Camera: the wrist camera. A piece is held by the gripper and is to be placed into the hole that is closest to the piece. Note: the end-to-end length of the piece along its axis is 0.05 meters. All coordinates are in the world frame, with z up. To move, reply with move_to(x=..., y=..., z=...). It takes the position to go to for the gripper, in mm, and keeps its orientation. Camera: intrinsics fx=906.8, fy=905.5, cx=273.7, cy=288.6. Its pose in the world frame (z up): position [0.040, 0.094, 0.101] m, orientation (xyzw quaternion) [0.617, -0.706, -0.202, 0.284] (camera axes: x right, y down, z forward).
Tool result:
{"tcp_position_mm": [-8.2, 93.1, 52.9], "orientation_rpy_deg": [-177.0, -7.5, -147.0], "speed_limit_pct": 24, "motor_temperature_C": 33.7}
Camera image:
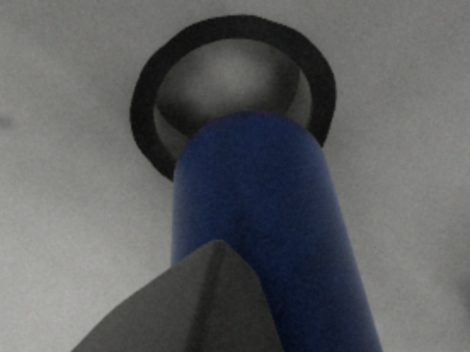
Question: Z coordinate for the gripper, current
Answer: 52.9
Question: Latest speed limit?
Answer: 24%
